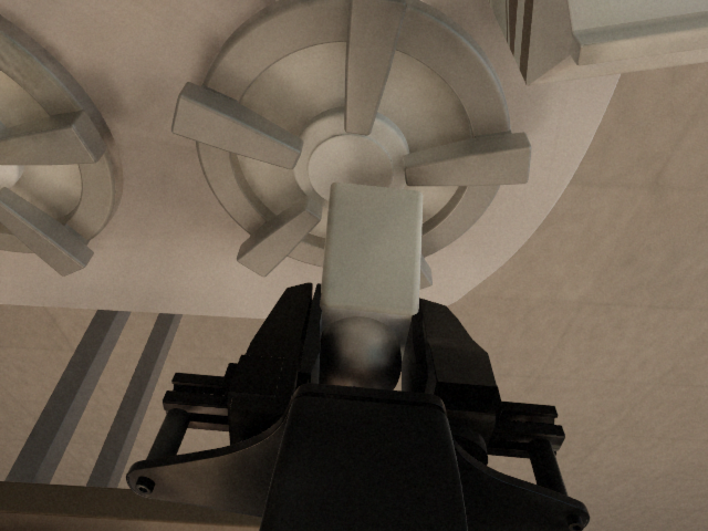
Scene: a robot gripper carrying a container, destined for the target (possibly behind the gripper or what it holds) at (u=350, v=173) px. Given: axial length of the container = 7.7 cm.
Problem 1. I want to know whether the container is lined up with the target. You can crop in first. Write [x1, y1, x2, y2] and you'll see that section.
[220, 110, 570, 460]
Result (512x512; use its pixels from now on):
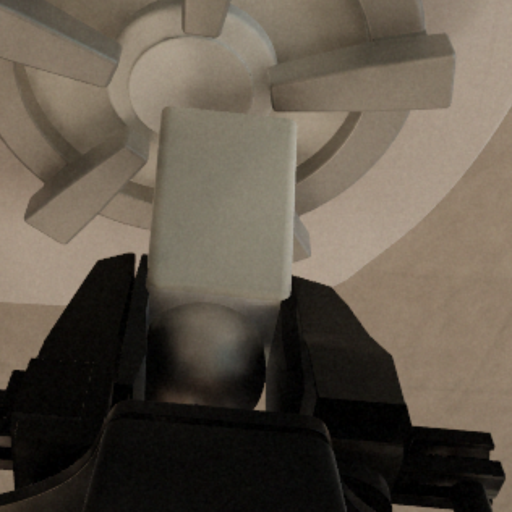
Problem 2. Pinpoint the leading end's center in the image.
x=222, y=163
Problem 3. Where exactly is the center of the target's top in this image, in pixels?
x=190, y=93
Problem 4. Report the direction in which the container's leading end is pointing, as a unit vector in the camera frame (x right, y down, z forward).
[0.07, -0.72, 0.69]
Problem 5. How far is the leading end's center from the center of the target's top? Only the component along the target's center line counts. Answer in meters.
0.0211 m
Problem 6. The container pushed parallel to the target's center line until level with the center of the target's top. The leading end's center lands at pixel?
x=224, y=115
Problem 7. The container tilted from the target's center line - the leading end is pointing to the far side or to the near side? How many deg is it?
0 degrees
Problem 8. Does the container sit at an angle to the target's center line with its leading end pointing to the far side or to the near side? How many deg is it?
0 degrees
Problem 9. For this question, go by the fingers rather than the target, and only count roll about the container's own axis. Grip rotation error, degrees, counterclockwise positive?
-2°
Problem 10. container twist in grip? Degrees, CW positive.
+2°
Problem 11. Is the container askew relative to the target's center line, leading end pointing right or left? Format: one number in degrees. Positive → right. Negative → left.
1
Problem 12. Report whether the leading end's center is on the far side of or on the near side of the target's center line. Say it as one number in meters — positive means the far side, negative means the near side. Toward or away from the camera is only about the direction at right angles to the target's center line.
0.0070
